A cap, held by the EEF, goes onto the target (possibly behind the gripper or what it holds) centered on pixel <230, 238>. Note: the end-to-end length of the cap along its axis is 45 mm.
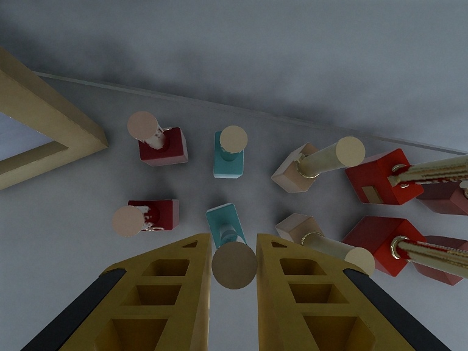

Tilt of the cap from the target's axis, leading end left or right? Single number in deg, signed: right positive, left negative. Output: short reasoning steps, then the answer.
Leading end at [232, 246]
30 mm back along its center line: [233, 257]
If it were straight, that would be at [238, 262]
The difference has a component of 4.7 px left
At about 2.63 px/mm, that's 4.7 / 2.63 = 1.8 mm
Its back end leans asin(1.8 / 30) = 3° that way, so its leading end points right
So: 3

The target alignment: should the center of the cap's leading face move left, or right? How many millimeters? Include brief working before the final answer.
Leading end at [232, 246], target at [230, 238]
Gap along the axis ≈ 3.3 mm
Pushed straight on, it lands at [231, 245]
Its miss has a component of 1.9 px right
Scale that way ≈ 1.93 px/mm
Offset = 1.9 / 1.93 = 1.0 mm
So: 1.0 mm left

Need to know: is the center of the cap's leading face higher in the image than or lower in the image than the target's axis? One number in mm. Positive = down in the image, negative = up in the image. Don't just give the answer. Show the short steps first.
Leading end at [232, 246], target at [230, 238]
Gap along the axis ≈ 3.3 mm
Pushed straight on, it lands at [231, 245]
Its miss has a component of 6.5 px down in the image
Scale that way ≈ 1.97 px/mm
Offset = 6.5 / 1.97 = 3.3 mm
So: 3.3

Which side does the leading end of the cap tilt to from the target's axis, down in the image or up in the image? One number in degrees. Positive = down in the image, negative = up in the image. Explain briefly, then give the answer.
Leading end at [232, 246]
30 mm back along its center line: [233, 257]
If it were straight, that would be at [238, 262]
The difference has a component of 5.3 px up in the image
At about 2.72 px/mm, that's 5.3 / 2.72 = 1.9 mm
Its back end leans asin(1.9 / 30) = 4° that way, so its leading end points down in the image
So: 4
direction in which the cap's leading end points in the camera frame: [-0.02, 0.16, 0.99]
